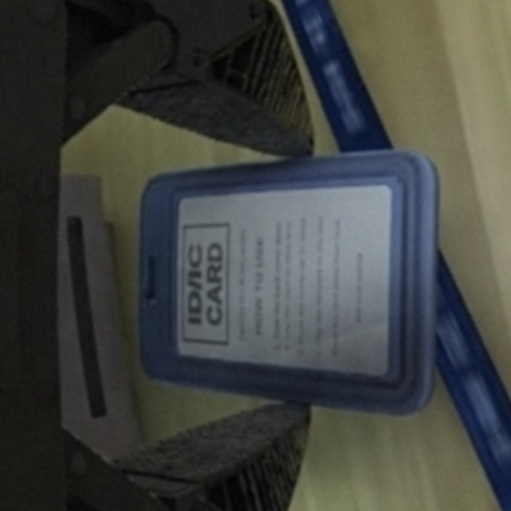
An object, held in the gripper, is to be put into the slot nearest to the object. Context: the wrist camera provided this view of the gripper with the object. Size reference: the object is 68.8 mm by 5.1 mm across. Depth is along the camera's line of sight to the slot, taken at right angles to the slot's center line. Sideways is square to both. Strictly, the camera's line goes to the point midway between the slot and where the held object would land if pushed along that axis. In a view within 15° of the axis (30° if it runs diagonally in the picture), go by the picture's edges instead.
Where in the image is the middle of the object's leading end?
[142, 277]
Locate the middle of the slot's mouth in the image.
[83, 315]
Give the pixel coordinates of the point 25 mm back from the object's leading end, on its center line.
[192, 278]
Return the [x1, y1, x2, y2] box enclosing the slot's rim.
[65, 215, 107, 419]
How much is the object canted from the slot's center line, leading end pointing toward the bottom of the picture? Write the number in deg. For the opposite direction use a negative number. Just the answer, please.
-20
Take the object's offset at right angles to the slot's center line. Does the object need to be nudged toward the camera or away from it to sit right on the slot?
Toward it
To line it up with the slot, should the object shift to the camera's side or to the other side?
the camera's side
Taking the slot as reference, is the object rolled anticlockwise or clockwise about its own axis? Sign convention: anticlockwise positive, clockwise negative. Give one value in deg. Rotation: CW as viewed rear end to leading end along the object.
1
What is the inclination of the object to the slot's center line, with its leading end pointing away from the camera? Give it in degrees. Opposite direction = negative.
-5
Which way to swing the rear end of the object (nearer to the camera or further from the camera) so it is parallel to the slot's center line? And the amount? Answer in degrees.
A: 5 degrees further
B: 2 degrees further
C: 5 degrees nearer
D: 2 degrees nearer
C
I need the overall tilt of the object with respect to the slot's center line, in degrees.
20 degrees
